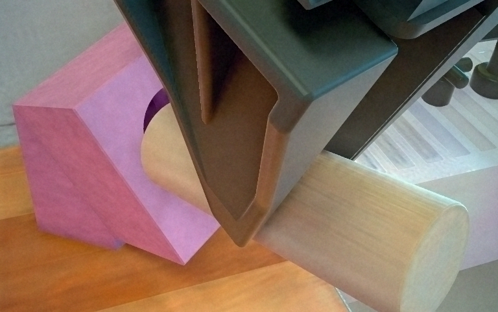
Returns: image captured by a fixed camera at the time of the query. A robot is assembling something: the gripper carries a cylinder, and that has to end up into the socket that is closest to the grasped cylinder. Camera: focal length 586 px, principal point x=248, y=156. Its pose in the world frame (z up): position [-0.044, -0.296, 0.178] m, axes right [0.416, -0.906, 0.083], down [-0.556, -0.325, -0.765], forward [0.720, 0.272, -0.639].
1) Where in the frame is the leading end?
x=178, y=143

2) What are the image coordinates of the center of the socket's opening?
x=182, y=126

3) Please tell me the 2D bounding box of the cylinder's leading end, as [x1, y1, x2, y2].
[139, 97, 213, 186]

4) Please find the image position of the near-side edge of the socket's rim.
x=143, y=122

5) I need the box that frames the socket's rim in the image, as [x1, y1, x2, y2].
[143, 81, 217, 171]

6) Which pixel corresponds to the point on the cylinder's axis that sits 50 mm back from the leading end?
x=299, y=201

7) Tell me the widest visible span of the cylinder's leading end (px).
93 px

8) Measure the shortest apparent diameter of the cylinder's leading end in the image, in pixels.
68 px

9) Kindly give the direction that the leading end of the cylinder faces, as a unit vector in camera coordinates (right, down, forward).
[-0.70, -0.31, 0.65]

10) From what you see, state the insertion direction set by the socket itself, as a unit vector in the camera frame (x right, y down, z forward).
[-0.66, -0.09, 0.75]

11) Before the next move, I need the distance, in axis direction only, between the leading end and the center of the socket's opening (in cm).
1.39 cm

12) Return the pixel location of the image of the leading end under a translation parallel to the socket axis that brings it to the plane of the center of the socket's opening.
x=154, y=140

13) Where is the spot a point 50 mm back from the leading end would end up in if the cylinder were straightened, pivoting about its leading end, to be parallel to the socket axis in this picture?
x=293, y=157

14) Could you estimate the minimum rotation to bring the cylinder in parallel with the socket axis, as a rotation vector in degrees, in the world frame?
[-13, 5, 0]

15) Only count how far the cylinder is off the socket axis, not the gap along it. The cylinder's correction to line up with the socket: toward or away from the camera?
Away

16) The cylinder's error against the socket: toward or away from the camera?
Toward

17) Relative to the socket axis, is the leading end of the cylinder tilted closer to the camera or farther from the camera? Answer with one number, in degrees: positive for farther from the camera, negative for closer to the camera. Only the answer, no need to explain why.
-6.6

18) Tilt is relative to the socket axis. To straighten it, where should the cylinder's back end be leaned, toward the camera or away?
It should be leaned toward the camera.

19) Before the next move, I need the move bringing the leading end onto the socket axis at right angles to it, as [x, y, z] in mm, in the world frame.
[11.0, -4.3, -0.2]

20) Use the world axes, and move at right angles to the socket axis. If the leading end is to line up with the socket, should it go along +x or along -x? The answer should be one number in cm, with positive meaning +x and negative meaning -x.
+1.10

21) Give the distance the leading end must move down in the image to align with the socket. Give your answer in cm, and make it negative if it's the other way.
-0.53

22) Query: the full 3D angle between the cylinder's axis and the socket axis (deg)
14.3 deg
